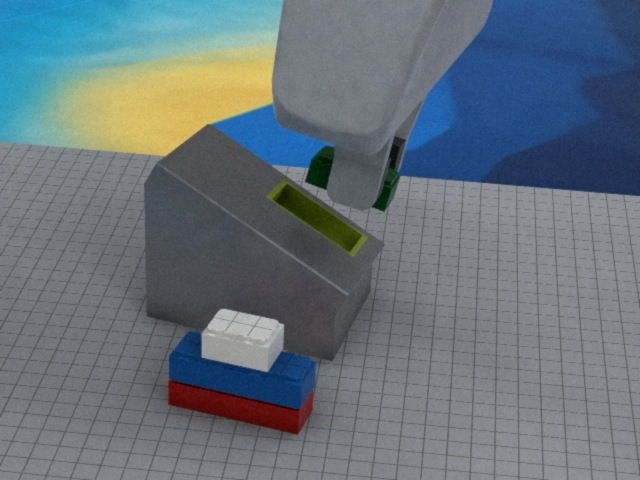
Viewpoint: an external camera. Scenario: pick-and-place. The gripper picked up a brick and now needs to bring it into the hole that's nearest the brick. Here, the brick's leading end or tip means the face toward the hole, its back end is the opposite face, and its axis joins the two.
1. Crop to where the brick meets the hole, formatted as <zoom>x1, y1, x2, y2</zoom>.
<zoom>170, 100, 390, 320</zoom>
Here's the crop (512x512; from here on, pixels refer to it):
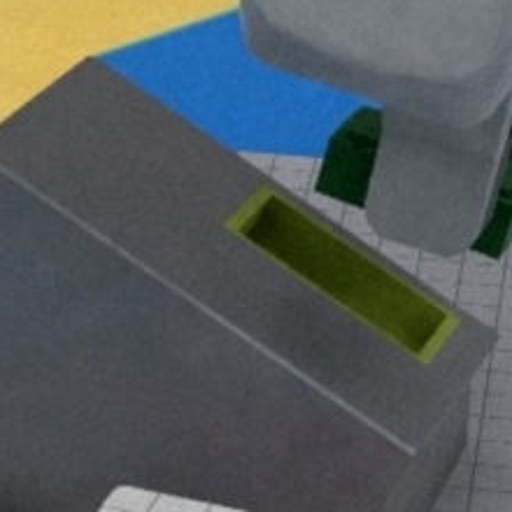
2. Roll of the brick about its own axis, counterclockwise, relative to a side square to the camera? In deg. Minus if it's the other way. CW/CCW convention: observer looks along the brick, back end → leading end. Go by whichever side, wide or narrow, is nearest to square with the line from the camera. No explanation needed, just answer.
-8.0
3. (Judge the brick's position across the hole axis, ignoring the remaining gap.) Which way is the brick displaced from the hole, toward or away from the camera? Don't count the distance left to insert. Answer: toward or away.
toward
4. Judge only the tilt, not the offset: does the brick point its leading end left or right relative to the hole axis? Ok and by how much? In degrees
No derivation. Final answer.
14.6° right
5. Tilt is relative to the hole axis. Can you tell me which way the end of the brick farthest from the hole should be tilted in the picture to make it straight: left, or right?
Right
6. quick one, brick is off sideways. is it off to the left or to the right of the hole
to the right
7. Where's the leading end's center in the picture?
(417, 210)
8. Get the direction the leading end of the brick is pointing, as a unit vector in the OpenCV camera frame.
[-0.27, 0.87, 0.40]
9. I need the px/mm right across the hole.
6.1
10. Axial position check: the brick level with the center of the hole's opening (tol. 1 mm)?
No
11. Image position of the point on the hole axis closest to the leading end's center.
(397, 191)
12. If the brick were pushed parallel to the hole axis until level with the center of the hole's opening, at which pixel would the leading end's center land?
(363, 292)
